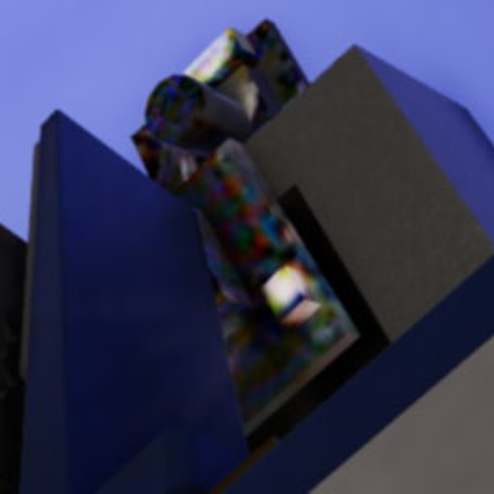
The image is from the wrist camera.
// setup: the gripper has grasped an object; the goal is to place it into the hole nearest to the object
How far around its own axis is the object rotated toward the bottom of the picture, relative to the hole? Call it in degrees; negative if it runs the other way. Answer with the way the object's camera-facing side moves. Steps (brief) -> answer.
Across its leading end, its midline runs from (126, 391) to (296, 233)
Matched to the hole, that would run from (124, 387) to (299, 237)
So it's rolled about 2° toward the top of the picture
Answer: -2
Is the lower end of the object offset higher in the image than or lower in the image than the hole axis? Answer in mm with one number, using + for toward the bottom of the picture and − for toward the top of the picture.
-7.2
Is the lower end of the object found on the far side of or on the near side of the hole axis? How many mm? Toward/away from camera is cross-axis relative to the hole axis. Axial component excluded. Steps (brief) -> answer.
Leading end at (209, 314), hole at (257, 376)
Gap along the axis ≈ 1.4 mm
Pushed straight in, it lands at (214, 315)
Its miss has a component of 53.7 px to the far side
Scale that way ≈ 5.53 px/mm
Offset = 53.7 / 5.53 = 9.7 mm
Answer: far side, 9.7 mm
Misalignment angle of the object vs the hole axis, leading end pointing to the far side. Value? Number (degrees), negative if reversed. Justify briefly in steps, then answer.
Leading end at (209, 314)
10 mm back along its center line: (168, 302)
If it were straight, that would be at (169, 304)
The difference has a component of 1.8 px to the far side
At about 5.4 px/mm, that's 1.8 / 5.4 = 0.3 mm
Its tail end leans asin(0.3 / 10) = 2° that way, so its leading end points to the near side
Answer: -2
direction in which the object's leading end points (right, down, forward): [0.63, 0.33, 0.70]
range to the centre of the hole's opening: 20.5 cm
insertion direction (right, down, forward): [0.61, 0.30, 0.73]
